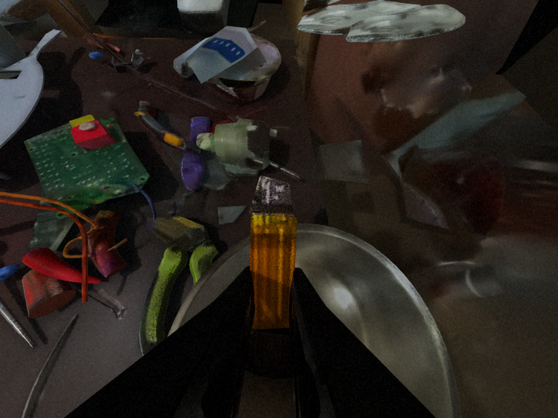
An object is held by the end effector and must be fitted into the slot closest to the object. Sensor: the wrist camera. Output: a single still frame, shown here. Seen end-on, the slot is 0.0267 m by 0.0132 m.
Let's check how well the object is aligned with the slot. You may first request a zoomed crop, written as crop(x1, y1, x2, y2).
crop(180, 180, 390, 390)
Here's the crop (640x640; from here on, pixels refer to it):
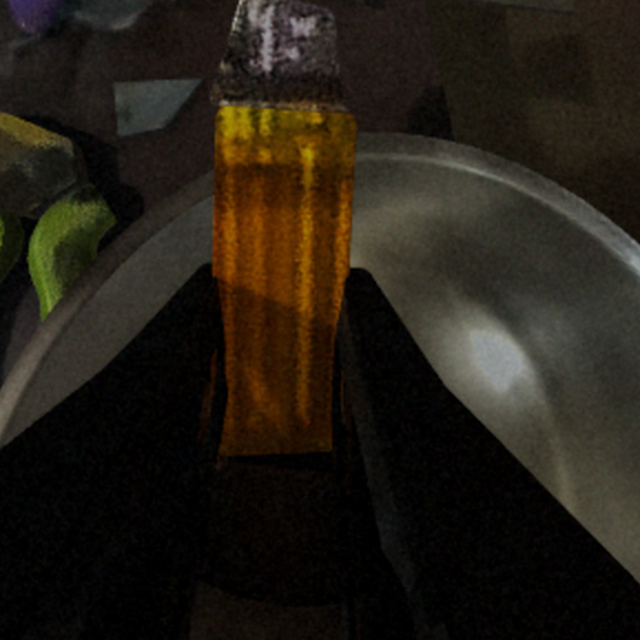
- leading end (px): (271, 434)
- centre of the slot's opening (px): (291, 442)
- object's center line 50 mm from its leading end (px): (290, 178)
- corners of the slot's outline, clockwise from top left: (231, 412), (357, 425), (361, 476), (218, 460)
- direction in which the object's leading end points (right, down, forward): [-0.08, 0.99, 0.11]
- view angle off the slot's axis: 52.0°
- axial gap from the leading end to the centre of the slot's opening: 0.47 cm
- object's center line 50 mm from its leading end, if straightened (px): (289, 174)
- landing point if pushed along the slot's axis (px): (269, 458)
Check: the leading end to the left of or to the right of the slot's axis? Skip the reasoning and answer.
left
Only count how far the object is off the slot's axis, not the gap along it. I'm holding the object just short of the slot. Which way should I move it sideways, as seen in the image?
Right.
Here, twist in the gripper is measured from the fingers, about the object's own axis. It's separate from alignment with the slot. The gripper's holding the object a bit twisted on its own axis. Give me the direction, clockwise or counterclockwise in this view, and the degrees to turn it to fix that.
Clockwise, 4.3°
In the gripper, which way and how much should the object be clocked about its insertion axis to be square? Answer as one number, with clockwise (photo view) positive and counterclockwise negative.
4.3°
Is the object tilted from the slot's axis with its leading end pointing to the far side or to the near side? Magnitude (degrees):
far side, 2.7°
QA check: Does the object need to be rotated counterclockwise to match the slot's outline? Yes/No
No
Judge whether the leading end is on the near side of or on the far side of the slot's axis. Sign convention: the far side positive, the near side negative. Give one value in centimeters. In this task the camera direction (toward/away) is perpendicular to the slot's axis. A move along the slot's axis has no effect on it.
-0.45
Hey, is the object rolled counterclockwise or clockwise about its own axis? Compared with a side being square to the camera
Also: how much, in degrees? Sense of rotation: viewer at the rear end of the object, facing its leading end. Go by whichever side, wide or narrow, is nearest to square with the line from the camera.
counterclockwise, 4.1°
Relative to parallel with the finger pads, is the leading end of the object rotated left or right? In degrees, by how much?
left, 3.0°
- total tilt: 2.7°
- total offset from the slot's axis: 0.61 cm
